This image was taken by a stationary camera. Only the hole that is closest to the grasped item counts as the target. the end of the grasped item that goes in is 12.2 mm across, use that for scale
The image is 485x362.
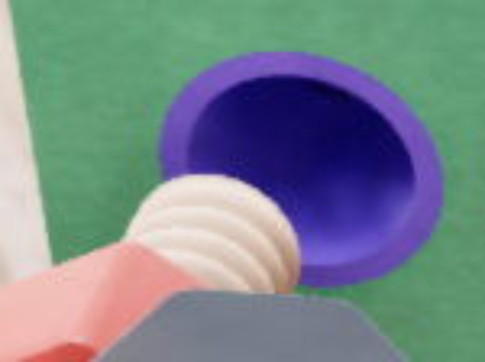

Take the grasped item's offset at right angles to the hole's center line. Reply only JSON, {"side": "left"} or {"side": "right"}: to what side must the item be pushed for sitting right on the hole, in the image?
{"side": "right"}

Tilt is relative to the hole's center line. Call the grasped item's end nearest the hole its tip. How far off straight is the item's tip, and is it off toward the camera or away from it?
7°, away from the camera

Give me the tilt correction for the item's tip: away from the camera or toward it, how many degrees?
Toward the camera, 7°

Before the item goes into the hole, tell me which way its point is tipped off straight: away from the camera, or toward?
Away

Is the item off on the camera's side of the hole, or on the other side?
the other side

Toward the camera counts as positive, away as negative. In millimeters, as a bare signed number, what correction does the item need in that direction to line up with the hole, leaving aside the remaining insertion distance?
2.9

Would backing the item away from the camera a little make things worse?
Yes

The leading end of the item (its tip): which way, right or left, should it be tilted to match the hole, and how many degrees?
Left, 3°

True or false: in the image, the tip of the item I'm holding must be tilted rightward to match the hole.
False
